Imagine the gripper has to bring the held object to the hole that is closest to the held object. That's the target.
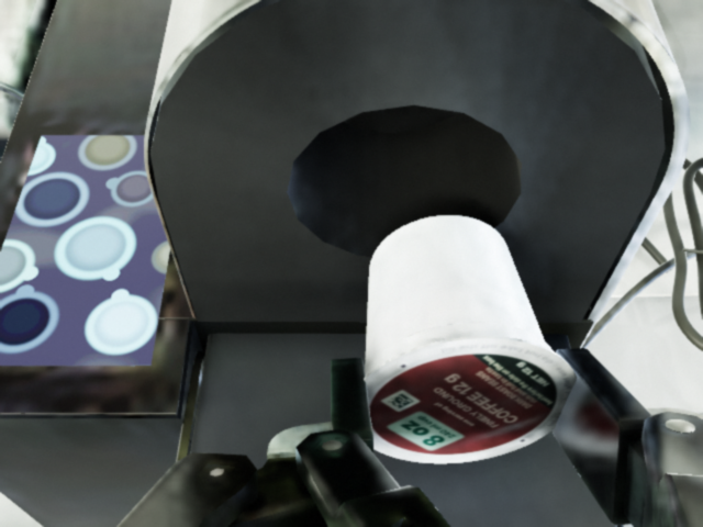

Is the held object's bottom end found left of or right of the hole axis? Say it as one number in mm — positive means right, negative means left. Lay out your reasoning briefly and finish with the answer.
Leading end at [437, 260], hole at [404, 191]
Gap along the axis ≈ 4.3 mm
Pushed straight in, it lands at [436, 247]
Its miss has a component of 27.7 px right
Scale that way ≈ 3.97 px/mm
Offset = 27.7 / 3.97 = 7.0 mm
Answer: +7.0
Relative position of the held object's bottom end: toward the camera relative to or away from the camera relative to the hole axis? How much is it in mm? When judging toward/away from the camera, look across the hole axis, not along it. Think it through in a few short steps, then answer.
Leading end at [437, 260], hole at [404, 191]
Gap along the axis ≈ 4.3 mm
Pushed straight in, it lands at [436, 247]
Its miss has a component of 57.9 px away from the camera
Scale that way ≈ 2.4 px/mm
Offset = 57.9 / 2.4 = 24.1 mm
Answer: 24.1 mm away
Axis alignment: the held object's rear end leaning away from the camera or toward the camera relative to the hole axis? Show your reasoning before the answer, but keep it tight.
Leading end at [437, 260]
30 mm back along its center line: [452, 353]
If it were straight, that would be at [446, 363]
The difference has a component of 8.4 px toward the camera
At about 1.9 px/mm, that's 8.4 / 1.9 = 4.4 mm
Its rear end leans asin(4.4 / 30) = 8° that way, so its leading end points away from the camera
Answer: toward
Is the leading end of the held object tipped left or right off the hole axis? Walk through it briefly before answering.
Leading end at [437, 260]
30 mm back along its center line: [452, 353]
If it were straight, that would be at [446, 363]
The difference has a component of 6.4 px right
At about 4.25 px/mm, that's 6.4 / 4.25 = 1.5 mm
Its rear end leans asin(1.5 / 30) = 3° that way, so its leading end points left
Answer: left
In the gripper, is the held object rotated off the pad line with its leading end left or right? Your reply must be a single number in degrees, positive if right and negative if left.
+1
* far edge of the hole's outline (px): [411, 257]
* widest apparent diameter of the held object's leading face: 136 px
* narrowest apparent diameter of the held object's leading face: 90 px
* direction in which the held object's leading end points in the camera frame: [-0.04, -0.73, 0.68]
